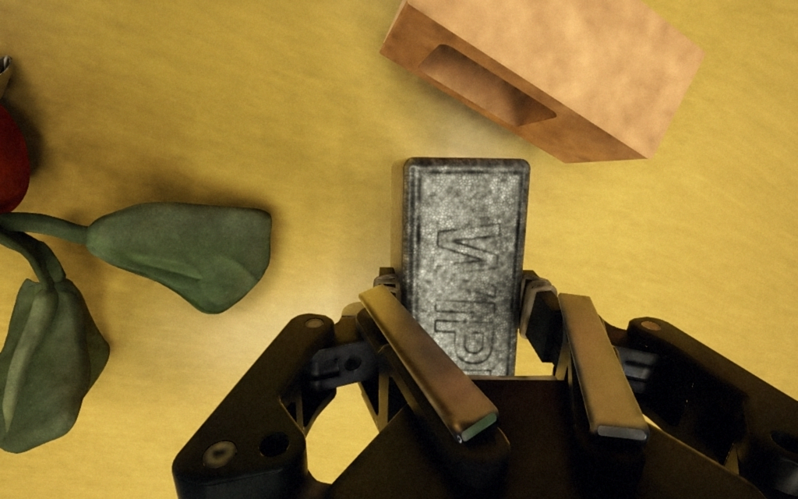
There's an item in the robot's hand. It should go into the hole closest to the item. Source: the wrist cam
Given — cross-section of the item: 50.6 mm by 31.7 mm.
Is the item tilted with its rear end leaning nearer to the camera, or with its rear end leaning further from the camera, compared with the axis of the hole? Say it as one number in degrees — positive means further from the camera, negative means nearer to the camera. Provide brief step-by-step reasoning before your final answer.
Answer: If it were straight, the item would be seen about 78° from end-on
It's seen about 88° from end-on
Its rear end leans 88 - 78 = 10° further from the camera, so its leading end points nearer to the camera
Answer: 10
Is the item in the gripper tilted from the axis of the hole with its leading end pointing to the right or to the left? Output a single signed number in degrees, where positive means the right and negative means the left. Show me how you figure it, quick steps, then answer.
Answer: Leading end at (457, 158)
50 mm back along its center line: (453, 277)
If it were straight, that would be at (405, 269)
The difference has a component of 48.1 px to the right
At about 2.38 px/mm, that's 48.1 / 2.38 = 20.2 mm
Its rear end leans asin(20.2 / 50) = 24° that way, so its leading end points to the left
Answer: -24
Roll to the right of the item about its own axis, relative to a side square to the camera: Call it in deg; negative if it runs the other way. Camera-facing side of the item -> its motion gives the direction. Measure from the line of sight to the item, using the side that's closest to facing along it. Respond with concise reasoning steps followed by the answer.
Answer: Across its leading end, its midline runs from (399, 157) to (512, 158)
Square to the camera, that would run from (398, 158) to (519, 158)
So it's rolled about 20° to the right
Answer: 20
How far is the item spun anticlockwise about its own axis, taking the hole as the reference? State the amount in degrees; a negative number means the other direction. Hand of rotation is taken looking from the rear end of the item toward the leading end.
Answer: 1
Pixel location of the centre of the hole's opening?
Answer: (484, 90)
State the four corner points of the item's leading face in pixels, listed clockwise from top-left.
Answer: (392, 158), (407, 156), (531, 157), (497, 159)
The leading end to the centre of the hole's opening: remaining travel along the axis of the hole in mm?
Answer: 28.2 mm
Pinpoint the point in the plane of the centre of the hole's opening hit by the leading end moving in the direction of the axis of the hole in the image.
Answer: (488, 92)
